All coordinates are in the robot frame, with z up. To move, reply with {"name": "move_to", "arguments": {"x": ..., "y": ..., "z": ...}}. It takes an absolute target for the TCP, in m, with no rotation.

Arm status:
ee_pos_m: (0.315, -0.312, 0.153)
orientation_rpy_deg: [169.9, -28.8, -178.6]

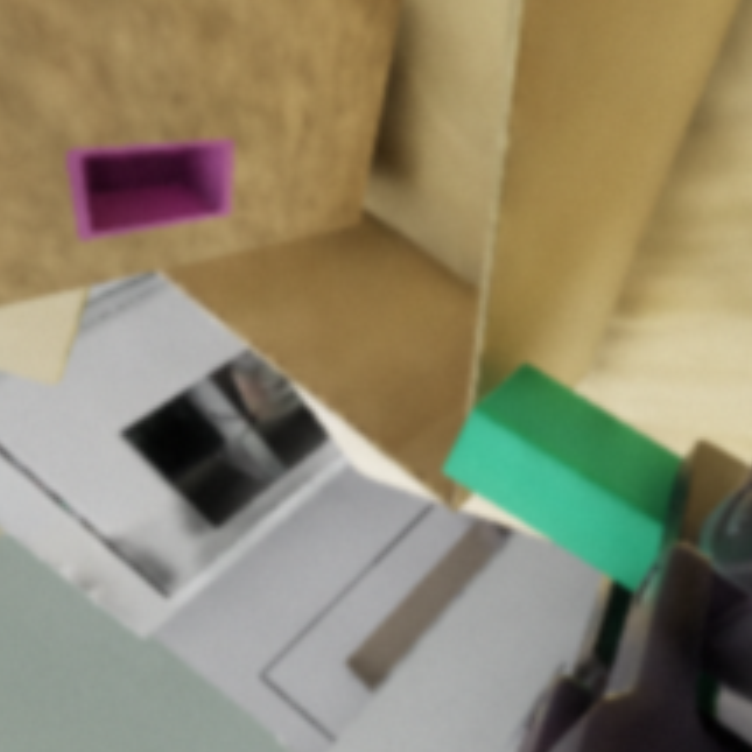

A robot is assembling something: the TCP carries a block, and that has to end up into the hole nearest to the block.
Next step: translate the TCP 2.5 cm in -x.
{"name": "move_to", "arguments": {"x": 0.290, "y": -0.312, "z": 0.153}}
